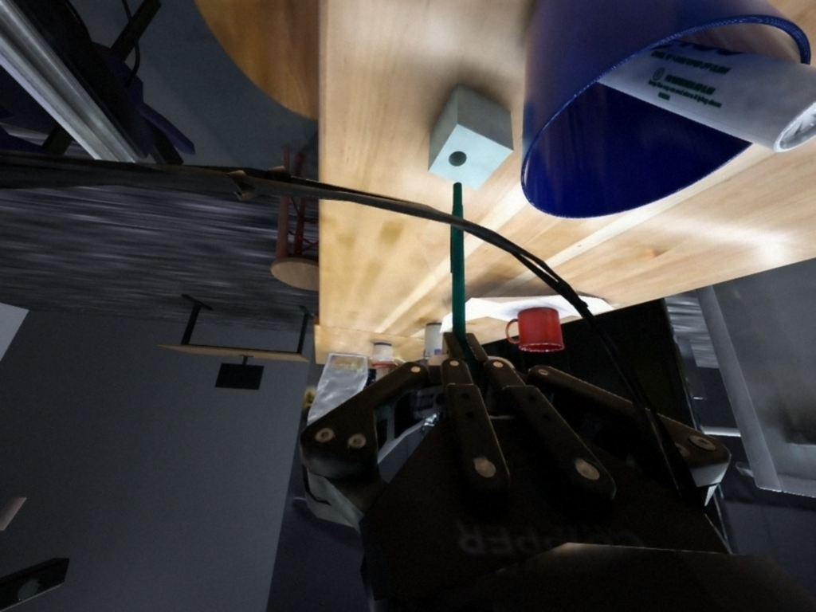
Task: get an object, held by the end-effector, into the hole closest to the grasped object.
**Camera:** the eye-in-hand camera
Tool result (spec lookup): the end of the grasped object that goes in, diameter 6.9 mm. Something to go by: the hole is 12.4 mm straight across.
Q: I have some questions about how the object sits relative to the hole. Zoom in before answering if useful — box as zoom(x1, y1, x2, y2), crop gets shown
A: zoom(410, 130, 510, 230)
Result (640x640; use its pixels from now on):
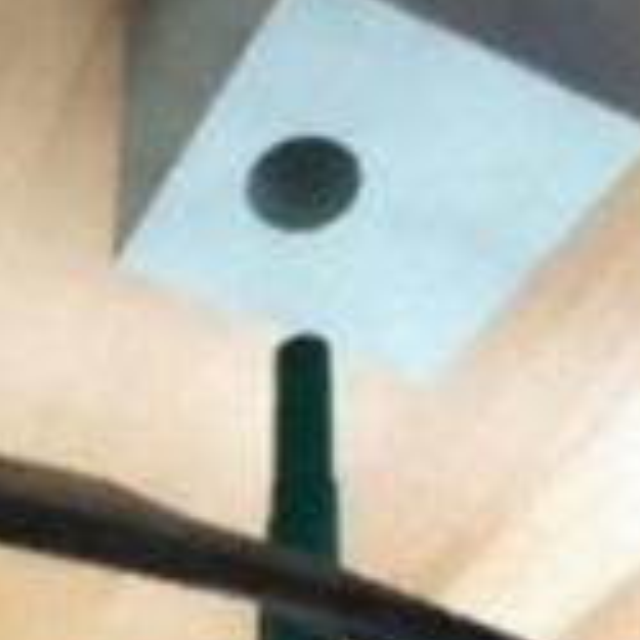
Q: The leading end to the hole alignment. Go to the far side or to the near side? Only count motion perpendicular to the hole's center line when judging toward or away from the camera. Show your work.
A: Leading end at (302, 347), hole at (303, 185)
Gap along the axis ≈ 20.5 mm
Pushed straight in, it lands at (303, 198)
Its miss has a component of 13.2 px to the far side
Scale that way ≈ 7.74 px/mm
Offset = 13.2 / 7.74 = 1.7 mm
Answer: Near side
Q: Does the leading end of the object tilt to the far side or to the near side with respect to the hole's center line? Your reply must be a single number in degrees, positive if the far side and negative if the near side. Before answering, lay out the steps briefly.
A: Leading end at (302, 347)
10 mm back along its center line: (303, 434)
If it were straight, that would be at (301, 424)
The difference has a component of 11.7 px to the far side
At about 6.83 px/mm, that's 11.7 / 6.83 = 1.7 mm
Its rear end leans asin(1.7 / 10) = 10° that way, so its leading end points to the near side
Answer: -10
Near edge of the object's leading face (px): (302, 329)
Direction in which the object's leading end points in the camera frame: [0.02, -0.99, 0.16]
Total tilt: 10°
